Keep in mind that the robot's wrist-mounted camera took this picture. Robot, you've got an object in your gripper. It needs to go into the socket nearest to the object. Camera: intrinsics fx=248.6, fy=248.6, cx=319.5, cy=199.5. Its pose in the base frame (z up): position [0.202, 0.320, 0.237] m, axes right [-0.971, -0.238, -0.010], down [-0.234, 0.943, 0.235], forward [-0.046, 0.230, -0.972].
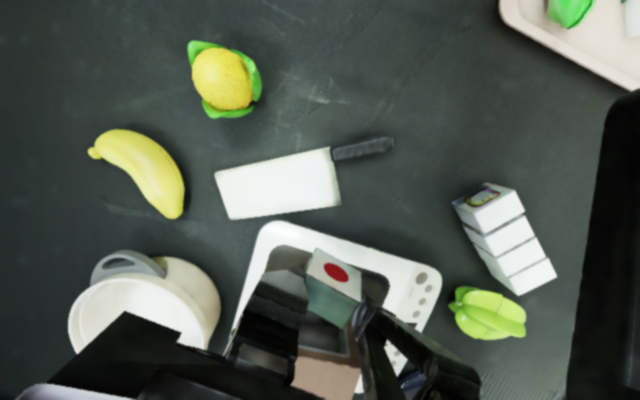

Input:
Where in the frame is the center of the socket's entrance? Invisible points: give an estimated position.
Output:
[319, 327]
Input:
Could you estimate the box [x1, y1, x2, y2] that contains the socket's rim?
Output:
[290, 305, 346, 354]
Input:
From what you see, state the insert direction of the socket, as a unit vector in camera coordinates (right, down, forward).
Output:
[-0.24, 0.94, 0.23]
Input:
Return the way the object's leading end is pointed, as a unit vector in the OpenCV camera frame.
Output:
[-0.44, 0.86, 0.26]
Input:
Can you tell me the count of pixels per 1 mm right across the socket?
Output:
1.4
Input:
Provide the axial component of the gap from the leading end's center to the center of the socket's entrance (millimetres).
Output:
30.6 mm
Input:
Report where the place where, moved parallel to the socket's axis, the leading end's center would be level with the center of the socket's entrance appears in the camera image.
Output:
[311, 334]
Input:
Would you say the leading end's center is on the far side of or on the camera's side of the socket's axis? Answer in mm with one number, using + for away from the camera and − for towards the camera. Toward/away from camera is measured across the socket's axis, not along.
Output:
-9.2
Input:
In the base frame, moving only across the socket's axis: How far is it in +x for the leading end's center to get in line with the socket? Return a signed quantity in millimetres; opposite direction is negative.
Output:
-5.9
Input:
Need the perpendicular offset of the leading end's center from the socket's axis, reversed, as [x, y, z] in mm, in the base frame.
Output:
[-5.9, 0.0, -8.3]
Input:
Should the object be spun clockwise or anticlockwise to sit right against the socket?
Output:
anticlockwise
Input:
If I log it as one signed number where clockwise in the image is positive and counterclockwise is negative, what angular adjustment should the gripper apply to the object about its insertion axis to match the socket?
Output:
-9°
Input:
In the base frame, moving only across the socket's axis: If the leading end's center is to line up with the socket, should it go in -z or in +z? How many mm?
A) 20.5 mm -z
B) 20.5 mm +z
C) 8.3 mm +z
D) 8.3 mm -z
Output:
D
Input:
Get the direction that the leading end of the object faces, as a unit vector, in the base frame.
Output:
[0.22, 0.97, -0.05]
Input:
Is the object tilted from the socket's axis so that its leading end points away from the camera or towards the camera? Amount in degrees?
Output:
away, 1 degree
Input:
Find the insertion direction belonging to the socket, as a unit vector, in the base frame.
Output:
[0.00, 1.00, 0.00]
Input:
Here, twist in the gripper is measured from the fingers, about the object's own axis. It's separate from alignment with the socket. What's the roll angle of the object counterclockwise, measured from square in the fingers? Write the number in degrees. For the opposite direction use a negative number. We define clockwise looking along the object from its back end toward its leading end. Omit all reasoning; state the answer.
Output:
-9
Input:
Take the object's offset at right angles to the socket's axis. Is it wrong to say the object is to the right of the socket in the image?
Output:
Yes
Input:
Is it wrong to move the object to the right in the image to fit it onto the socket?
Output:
No
